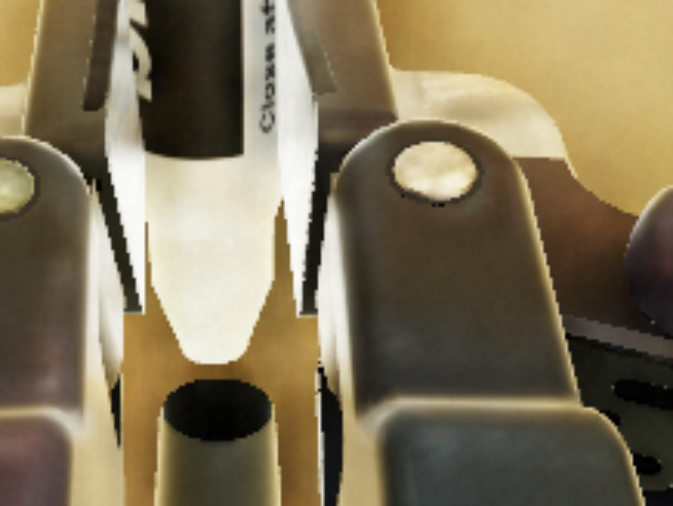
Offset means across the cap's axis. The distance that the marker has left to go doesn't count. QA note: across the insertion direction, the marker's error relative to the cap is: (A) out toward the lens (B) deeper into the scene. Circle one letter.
A

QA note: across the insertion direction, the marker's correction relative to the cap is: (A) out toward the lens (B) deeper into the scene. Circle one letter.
B

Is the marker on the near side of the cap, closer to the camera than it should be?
Yes

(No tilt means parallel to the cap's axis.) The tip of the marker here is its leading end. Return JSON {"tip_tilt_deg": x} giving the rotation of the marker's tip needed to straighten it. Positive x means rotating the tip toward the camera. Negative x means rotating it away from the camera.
{"tip_tilt_deg": 3}

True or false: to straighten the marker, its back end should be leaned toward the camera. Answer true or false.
false

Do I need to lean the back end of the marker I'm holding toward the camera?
No.
